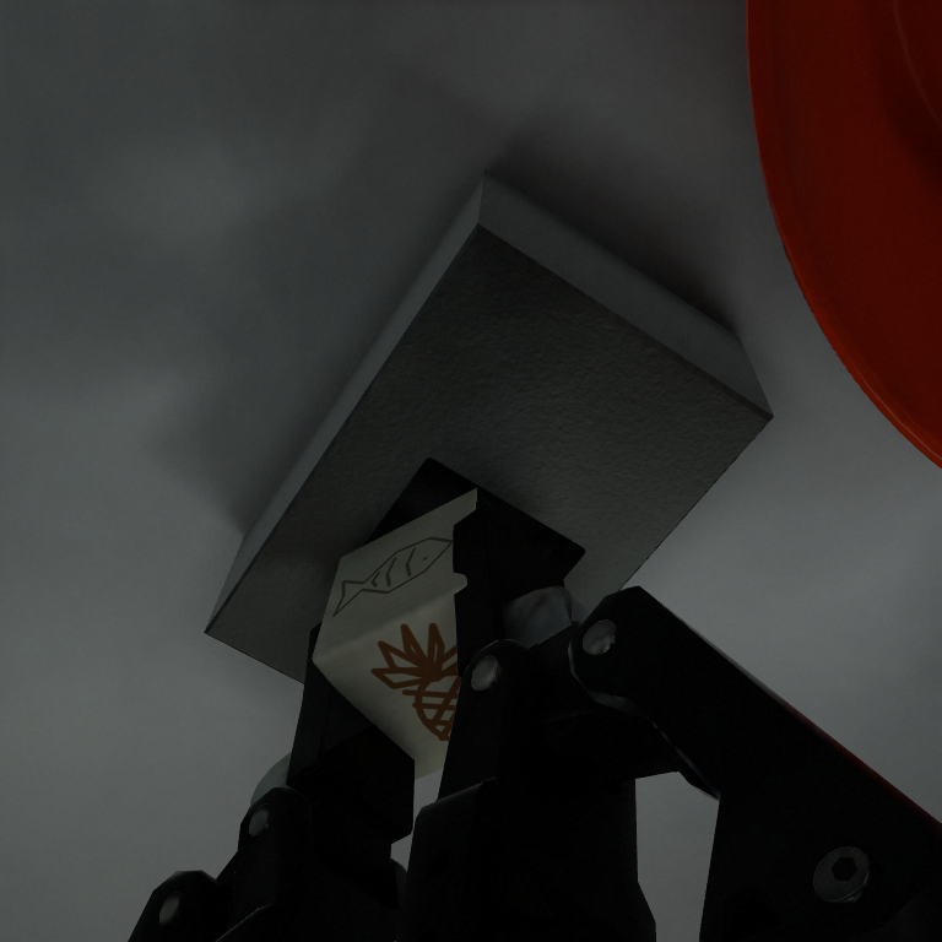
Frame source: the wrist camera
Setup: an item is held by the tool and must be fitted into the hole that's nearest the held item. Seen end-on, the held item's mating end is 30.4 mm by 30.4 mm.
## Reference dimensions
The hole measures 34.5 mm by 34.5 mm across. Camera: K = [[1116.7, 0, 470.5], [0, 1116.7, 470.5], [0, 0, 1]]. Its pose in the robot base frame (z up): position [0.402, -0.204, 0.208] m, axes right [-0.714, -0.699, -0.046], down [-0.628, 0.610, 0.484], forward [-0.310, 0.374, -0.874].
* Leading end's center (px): [451, 582]
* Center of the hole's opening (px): [457, 569]
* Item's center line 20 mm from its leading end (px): [443, 648]
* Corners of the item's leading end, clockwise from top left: [338, 557], [478, 484], [563, 607], [427, 671]
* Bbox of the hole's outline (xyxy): [331, 455, 588, 672]
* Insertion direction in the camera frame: [0.05, -0.48, 0.87]
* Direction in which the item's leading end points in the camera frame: [0.06, -0.47, 0.88]
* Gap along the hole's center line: 0.001 m
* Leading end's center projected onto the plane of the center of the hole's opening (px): [452, 579]
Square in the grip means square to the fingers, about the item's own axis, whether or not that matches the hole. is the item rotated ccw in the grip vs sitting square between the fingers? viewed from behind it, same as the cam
no
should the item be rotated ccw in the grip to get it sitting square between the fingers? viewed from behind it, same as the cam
yes
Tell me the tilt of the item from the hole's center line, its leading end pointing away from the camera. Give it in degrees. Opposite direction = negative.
1
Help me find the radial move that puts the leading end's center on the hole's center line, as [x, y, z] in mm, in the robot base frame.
[0.7, -2.3, 0.0]
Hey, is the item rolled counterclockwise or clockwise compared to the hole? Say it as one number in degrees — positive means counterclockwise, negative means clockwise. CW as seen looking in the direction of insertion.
-25
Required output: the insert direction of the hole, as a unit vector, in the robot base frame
[0.00, 0.00, -1.00]
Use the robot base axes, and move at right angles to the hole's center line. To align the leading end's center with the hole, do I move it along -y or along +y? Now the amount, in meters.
0.002 m -y
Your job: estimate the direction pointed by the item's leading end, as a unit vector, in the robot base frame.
[-0.02, 0.00, -1.00]
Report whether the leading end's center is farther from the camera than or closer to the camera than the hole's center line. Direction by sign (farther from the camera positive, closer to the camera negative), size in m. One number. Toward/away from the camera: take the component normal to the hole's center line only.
0.002
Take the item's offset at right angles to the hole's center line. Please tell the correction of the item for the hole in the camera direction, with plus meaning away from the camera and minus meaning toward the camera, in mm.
-2 mm
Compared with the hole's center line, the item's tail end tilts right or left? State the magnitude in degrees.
1° left
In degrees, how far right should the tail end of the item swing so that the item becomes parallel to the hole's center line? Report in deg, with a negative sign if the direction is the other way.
1
